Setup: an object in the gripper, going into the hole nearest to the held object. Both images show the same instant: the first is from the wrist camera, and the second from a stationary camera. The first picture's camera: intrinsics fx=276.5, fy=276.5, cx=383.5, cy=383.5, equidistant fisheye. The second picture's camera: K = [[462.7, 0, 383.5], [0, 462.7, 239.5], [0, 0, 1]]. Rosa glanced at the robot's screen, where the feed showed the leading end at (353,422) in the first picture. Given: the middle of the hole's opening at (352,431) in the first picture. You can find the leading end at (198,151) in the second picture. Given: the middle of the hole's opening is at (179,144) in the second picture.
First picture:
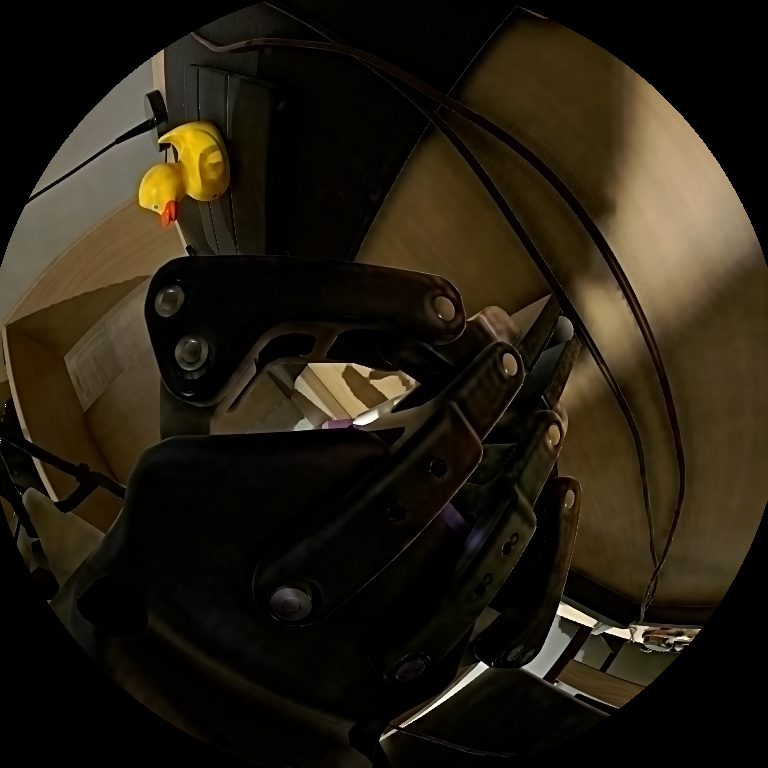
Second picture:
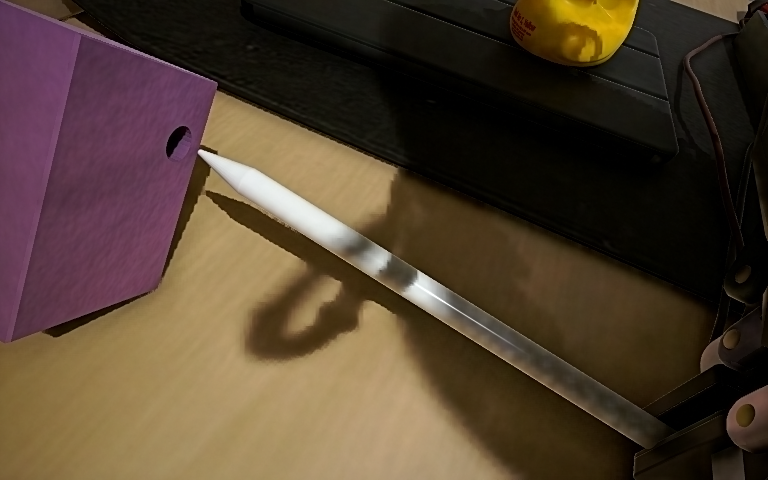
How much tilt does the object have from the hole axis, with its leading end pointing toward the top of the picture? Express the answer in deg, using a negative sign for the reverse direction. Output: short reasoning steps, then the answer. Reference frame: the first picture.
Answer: Leading end at (353,422)
50 mm back along its center line: (382,410)
If it were straight, that would be at (370,415)
The difference has a component of 5.6 px toward the top of the picture
At about 1.54 px/mm, that's 5.6 / 1.54 = 3.6 mm
Its back end leans asin(3.6 / 50) = 4° that way, so its leading end points toward the bottom of the picture
Answer: -4
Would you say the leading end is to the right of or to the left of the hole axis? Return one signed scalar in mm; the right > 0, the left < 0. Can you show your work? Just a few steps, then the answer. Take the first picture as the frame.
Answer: Leading end at (353,422), hole at (352,431)
Gap along the axis ≈ 2.3 mm
Pushed straight in, it lands at (352,423)
Its miss has a component of 0.0 px to the right
Scale that way ≈ 1.2 px/mm
Offset = 0.0 / 1.2 = 0.0 mm
Answer: 0.0
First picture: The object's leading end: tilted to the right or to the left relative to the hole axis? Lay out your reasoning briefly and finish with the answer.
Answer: Leading end at (353,422)
50 mm back along its center line: (382,410)
If it were straight, that would be at (370,415)
The difference has a component of 11.8 px to the right
At about 1.49 px/mm, that's 11.8 / 1.49 = 7.9 mm
Its back end leans asin(7.9 / 50) = 9° that way, so its leading end points to the left
Answer: left
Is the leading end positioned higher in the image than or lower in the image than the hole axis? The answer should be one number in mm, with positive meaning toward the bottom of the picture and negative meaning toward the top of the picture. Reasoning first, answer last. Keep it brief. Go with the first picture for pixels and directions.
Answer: Leading end at (353,422), hole at (352,431)
Gap along the axis ≈ 2.3 mm
Pushed straight in, it lands at (352,423)
Its miss has a component of 7.9 px toward the top of the picture
Scale that way ≈ 1.22 px/mm
Offset = 7.9 / 1.22 = 6.5 mm
Answer: -6.5
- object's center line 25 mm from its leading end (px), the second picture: (270,195)
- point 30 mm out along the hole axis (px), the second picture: (274,184)
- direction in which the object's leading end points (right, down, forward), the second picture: [-0.85, -0.53, 0.03]
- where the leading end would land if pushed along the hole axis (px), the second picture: (191,148)
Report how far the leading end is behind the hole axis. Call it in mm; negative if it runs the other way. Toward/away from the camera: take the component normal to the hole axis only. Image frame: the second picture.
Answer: 6.5
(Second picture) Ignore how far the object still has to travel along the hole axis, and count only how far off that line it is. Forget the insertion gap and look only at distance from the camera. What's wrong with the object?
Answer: Too far from the camera.
